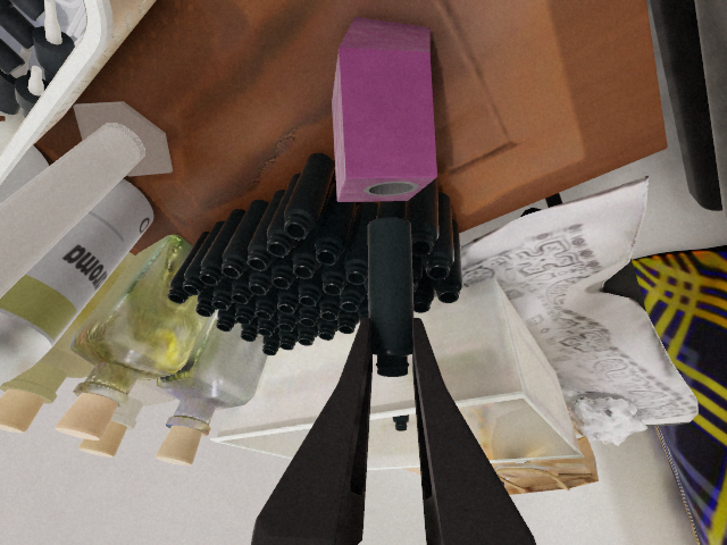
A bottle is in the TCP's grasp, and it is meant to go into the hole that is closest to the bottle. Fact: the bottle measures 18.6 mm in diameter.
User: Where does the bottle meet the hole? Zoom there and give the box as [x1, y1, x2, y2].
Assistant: [230, 110, 530, 410]
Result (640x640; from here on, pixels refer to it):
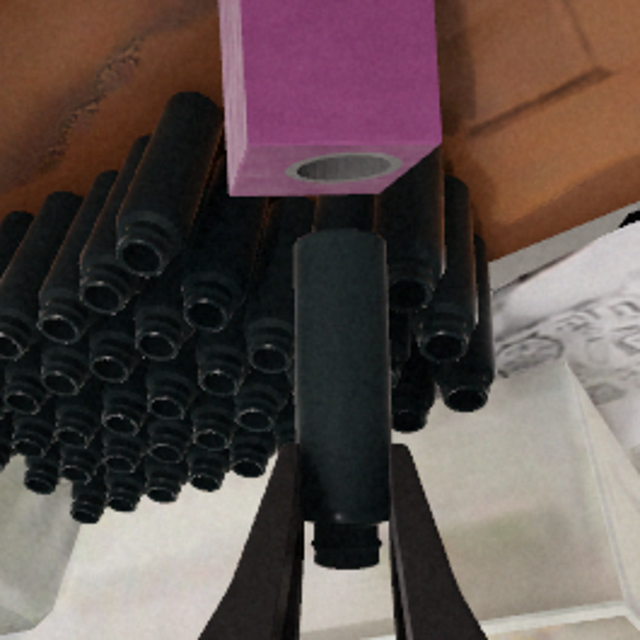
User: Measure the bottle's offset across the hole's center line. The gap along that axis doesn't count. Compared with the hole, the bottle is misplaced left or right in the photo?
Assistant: Left
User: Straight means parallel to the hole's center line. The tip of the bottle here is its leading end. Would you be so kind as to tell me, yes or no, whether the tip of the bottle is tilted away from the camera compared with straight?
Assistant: Yes
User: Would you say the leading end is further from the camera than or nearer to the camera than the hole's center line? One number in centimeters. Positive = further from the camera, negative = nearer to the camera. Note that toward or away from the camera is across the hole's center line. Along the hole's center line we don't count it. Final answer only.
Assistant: -0.22
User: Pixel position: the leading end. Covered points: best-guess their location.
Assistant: (339, 241)
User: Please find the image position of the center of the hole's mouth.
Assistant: (343, 168)
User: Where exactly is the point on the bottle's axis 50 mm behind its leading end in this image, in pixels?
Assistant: (345, 491)
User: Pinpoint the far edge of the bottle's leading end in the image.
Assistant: (340, 253)
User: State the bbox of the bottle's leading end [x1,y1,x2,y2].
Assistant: [293, 226, 385, 253]
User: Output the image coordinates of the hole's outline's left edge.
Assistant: (296, 172)
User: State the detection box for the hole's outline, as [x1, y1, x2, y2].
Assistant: [296, 155, 390, 180]
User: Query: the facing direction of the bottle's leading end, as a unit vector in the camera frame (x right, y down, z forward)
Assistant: [-0.01, -0.99, 0.15]
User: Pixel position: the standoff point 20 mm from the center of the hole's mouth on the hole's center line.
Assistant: (348, 265)
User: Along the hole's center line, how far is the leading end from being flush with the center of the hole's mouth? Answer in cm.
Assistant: 1.52 cm
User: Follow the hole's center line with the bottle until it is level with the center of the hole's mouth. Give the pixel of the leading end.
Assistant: (335, 166)
